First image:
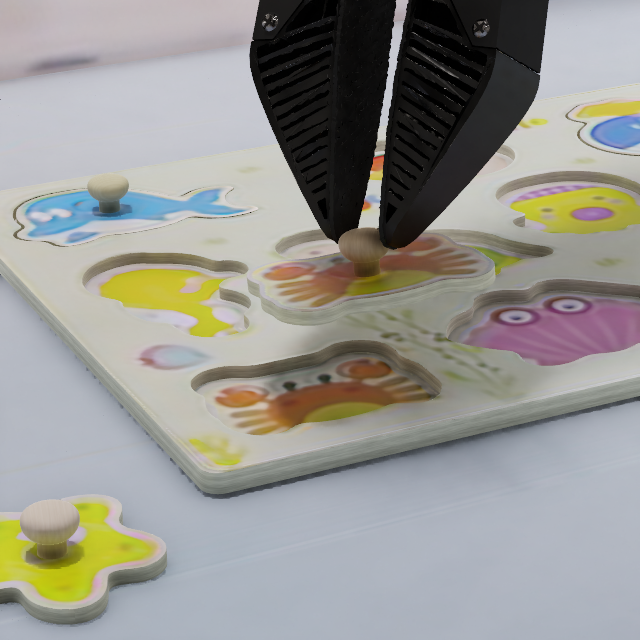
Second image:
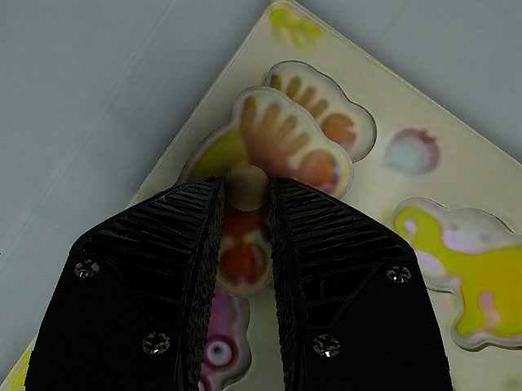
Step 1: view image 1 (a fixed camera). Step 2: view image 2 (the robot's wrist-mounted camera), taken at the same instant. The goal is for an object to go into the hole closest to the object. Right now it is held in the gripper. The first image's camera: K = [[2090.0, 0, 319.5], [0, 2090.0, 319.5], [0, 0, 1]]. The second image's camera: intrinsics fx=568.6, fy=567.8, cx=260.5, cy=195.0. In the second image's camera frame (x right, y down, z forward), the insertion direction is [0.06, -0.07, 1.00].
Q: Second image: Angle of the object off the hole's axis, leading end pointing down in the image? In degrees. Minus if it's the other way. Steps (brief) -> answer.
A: Leading end at (250, 192)
10 mm back along its center line: (251, 195)
If it were straight, that would be at (248, 194)
The difference has a component of 0.4 px down in the image
At about 3.47 px/mm, that's 0.4 / 3.47 = 0.1 mm
Its tail end leans asin(0.1 / 10) = 1° that way, so its leading end points up in the image
=> -1
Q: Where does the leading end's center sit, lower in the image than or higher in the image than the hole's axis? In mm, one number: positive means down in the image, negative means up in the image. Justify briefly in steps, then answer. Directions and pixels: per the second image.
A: Leading end at (250, 192), hole at (286, 155)
Gap along the axis ≈ 25.7 mm
Pushed straight in, it lands at (256, 188)
Its miss has a component of 32.8 px down in the image
Scale that way ≈ 2.87 px/mm
Offset = 32.8 / 2.87 = 11.4 mm
=> 11.4
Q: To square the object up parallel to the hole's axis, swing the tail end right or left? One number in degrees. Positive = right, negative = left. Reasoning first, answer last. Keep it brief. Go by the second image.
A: Leading end at (250, 192)
10 mm back along its center line: (251, 195)
If it were straight, that would be at (248, 194)
The difference has a component of 3.0 px right
At about 3.47 px/mm, that's 3.0 / 3.47 = 0.9 mm
Its tail end leans asin(0.9 / 10) = 5° that way, so its leading end points left
=> -5
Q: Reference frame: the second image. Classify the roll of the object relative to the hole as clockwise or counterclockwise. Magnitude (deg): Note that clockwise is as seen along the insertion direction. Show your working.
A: Across its leading end, its midline runs from (188, 265) to (314, 118)
Matched to the hole, that would run from (191, 268) to (310, 115)
So it's rolled about 3° clockwise
=> Clockwise, 3°
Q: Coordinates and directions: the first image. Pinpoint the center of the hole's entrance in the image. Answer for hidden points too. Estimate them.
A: (314, 384)
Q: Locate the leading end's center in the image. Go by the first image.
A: (368, 283)
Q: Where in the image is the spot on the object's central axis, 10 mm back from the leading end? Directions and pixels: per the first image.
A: (365, 246)
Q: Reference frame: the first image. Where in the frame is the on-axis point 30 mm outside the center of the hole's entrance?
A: (310, 276)
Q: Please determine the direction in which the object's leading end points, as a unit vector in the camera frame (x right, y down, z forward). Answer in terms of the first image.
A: [0.10, 0.94, 0.33]
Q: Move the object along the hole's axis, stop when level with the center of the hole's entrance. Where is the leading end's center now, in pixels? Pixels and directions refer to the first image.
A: (370, 375)
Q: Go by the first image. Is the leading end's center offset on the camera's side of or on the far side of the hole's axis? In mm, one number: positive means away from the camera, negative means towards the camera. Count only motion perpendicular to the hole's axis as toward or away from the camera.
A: 4.9
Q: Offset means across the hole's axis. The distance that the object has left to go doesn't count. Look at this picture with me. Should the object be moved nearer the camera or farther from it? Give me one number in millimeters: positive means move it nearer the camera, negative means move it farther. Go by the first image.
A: +4.9 mm
